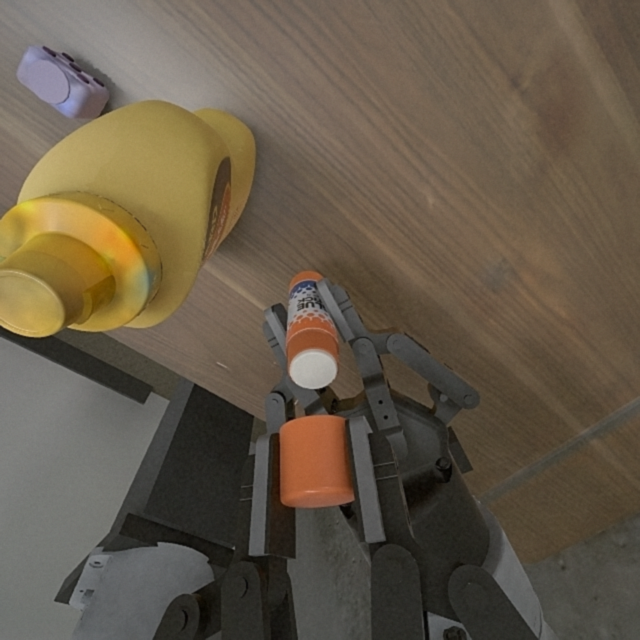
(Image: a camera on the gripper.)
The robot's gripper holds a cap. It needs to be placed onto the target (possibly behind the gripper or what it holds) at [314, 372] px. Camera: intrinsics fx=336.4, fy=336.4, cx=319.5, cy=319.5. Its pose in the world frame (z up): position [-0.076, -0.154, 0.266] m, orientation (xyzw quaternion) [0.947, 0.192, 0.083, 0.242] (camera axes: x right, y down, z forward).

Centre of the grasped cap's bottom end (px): [316, 428]
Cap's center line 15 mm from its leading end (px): [319, 470]
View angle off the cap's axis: 71°
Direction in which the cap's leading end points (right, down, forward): [-0.08, -0.79, 0.60]
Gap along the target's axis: 35.0 mm
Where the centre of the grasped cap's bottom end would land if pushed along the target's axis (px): [312, 371]

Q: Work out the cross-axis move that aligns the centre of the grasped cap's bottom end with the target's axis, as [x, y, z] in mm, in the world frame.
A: [1.1, -0.1, 0.0]

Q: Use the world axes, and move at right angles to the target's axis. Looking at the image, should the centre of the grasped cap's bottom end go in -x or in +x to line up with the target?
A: +x

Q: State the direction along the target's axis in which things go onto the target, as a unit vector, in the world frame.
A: [0.00, 0.00, -1.00]

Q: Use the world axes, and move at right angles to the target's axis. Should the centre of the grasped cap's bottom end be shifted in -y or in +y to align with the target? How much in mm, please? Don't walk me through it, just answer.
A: 0.1 mm -y

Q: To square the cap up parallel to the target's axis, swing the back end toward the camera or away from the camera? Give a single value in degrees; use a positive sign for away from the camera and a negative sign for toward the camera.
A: -23

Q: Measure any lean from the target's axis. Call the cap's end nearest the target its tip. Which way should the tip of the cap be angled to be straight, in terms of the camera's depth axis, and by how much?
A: Away from the camera, 23°

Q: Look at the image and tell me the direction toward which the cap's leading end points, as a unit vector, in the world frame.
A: [-0.17, 0.35, -0.92]
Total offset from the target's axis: 1.1 mm
